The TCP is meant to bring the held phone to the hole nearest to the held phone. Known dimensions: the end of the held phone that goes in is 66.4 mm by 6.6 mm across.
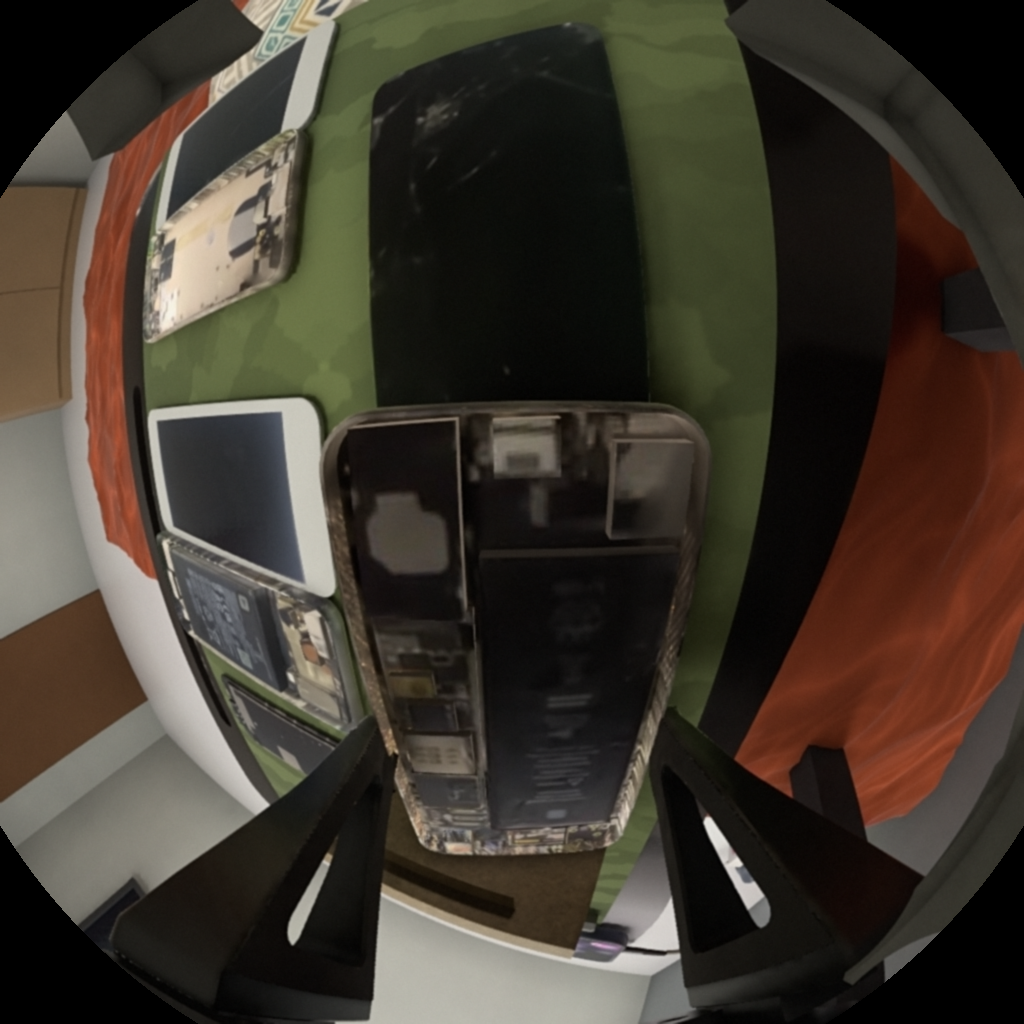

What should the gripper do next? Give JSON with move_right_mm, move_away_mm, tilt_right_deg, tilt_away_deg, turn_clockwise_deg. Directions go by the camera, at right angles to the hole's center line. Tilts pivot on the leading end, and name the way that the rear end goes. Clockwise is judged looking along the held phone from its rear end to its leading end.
{"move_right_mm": -35.8, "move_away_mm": -2.5, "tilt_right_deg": 0, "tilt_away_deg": 2, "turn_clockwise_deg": 21}
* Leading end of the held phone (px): (521, 848)
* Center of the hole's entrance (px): (418, 874)
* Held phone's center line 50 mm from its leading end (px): (521, 771)
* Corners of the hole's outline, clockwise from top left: (345, 827), (520, 899), (511, 920), (332, 842)
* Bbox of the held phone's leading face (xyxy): [438, 834, 604, 854]
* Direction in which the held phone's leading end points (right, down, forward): [0.02, 0.95, 0.32]
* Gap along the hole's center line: 2.2 mm
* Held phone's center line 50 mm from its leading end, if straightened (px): (519, 767)
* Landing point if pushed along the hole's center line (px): (521, 850)
